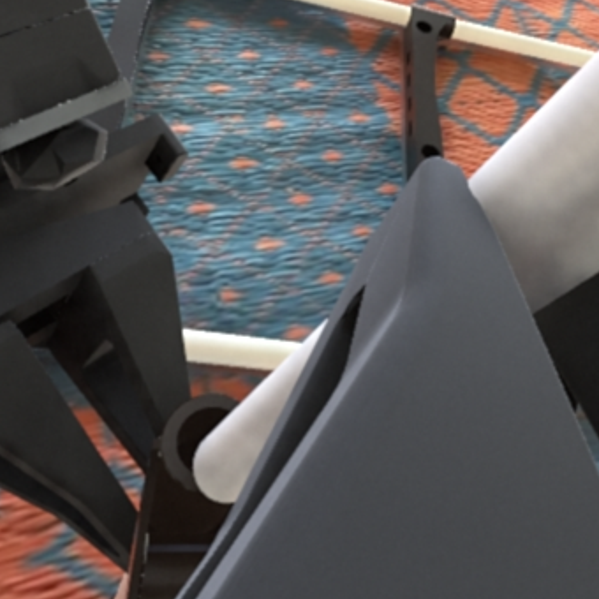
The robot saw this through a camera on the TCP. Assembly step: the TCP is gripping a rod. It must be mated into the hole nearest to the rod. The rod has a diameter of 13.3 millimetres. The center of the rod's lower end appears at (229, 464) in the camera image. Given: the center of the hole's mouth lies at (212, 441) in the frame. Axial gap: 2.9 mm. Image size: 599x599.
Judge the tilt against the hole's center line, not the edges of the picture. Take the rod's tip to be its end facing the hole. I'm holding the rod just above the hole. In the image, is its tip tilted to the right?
No
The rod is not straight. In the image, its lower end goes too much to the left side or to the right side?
left
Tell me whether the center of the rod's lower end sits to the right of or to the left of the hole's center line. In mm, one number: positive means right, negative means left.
5.0
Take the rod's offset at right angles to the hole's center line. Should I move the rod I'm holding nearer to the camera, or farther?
I should move it farther.
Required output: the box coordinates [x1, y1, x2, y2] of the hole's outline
[176, 406, 246, 476]
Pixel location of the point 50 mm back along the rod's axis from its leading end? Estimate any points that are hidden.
(317, 394)
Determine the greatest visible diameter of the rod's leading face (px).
75 px
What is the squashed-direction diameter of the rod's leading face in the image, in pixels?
69 px
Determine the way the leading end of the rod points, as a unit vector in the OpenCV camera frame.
[-0.45, 0.49, 0.75]
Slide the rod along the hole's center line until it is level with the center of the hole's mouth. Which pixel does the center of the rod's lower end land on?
(226, 469)
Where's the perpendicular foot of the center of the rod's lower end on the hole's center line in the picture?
(214, 435)
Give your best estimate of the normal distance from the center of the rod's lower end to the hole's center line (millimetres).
6.2 mm
